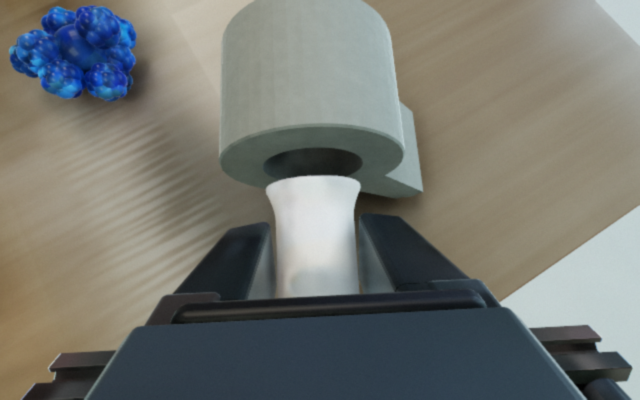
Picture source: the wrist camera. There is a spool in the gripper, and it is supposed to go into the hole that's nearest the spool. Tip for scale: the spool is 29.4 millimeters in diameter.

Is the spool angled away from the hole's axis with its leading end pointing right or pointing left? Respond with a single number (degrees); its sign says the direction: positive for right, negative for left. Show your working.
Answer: Leading end at [313, 187]
30 mm back along its center line: [318, 285]
If it were straight, that would be at [318, 285]
The difference has a component of 0.0 px left
At about 3.39 px/mm, that's 0.0 / 3.39 = 0.0 mm
Its back end leans asin(0.0 / 30) = 0° that way
Answer: 0
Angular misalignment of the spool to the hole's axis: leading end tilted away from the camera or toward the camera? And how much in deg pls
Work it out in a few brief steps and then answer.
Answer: If it were straight, the spool would be seen about 74° from end-on
It's seen about 77° from end-on
Its back end leans 77 - 74 = 3° away from the camera, so its leading end points toward the camera
Answer: Toward, 3°
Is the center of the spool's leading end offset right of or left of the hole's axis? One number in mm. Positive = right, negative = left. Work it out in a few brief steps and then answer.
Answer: Leading end at [313, 187], hole at [312, 167]
Gap along the axis ≈ 7.2 mm
Pushed straight in, it lands at [312, 165]
Its miss has a component of 0.8 px left
Scale that way ≈ 3.1 px/mm
Offset = 0.8 / 3.1 = 0.3 mm
Answer: -0.3
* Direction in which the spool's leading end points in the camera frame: [-0.05, -0.98, 0.18]
